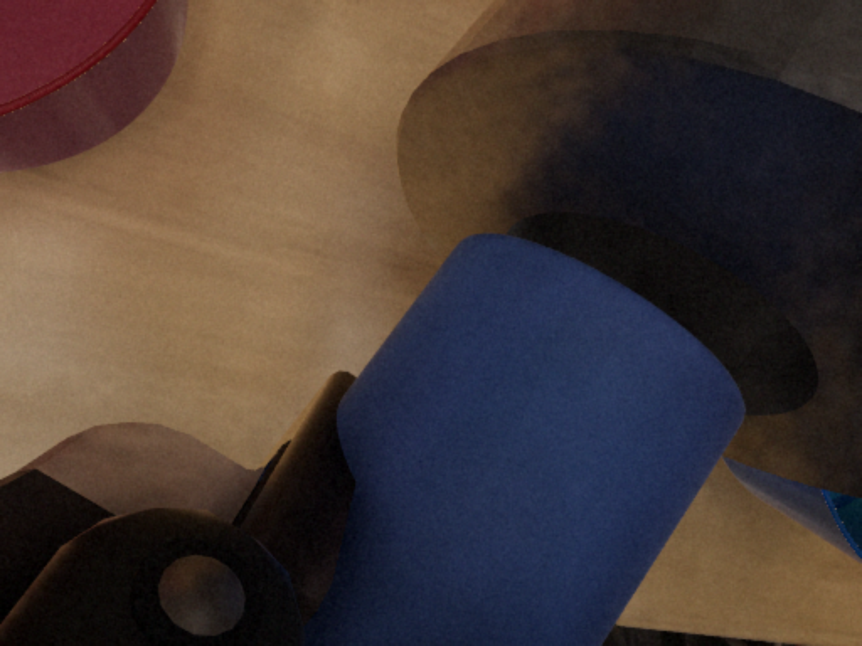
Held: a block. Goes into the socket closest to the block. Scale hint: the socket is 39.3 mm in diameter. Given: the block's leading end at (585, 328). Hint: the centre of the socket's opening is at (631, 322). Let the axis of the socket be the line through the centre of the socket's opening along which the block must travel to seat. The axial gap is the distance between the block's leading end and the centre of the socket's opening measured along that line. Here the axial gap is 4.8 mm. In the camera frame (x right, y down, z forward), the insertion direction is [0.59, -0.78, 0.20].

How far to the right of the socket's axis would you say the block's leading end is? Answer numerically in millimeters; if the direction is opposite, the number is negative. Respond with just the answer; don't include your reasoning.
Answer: -4.2

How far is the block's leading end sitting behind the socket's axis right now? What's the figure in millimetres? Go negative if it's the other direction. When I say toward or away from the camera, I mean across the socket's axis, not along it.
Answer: -2.3

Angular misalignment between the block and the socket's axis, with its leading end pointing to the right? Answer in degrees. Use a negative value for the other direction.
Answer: 1

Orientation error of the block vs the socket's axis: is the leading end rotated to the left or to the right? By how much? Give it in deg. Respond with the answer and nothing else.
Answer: Right, 1°

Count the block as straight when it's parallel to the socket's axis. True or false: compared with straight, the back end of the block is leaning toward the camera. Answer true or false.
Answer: false

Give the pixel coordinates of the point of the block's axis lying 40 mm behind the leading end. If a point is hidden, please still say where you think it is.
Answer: (390, 608)

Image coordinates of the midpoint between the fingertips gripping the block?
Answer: (410, 503)

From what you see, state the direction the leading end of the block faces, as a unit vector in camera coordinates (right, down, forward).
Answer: [0.59, -0.80, 0.11]

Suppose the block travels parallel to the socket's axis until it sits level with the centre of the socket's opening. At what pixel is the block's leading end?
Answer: (605, 298)

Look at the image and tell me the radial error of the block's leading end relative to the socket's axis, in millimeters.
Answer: 4.8 mm
